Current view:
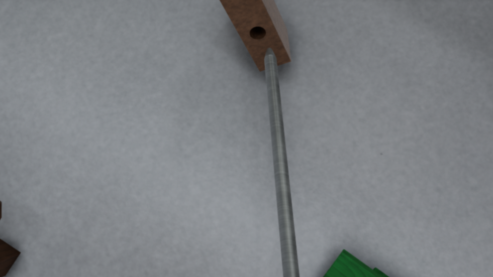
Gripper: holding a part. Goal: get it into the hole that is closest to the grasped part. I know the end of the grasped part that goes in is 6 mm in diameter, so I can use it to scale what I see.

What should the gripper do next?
Move the part 5 mm left and 4 mm away from the camera. Then slide it straight in.
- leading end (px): (269, 49)
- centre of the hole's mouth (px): (257, 33)
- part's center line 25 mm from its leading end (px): (272, 86)
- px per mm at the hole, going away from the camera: 1.5
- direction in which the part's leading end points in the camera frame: [-0.06, -0.83, 0.55]
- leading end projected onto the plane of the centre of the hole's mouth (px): (267, 26)
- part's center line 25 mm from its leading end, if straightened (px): (272, 86)
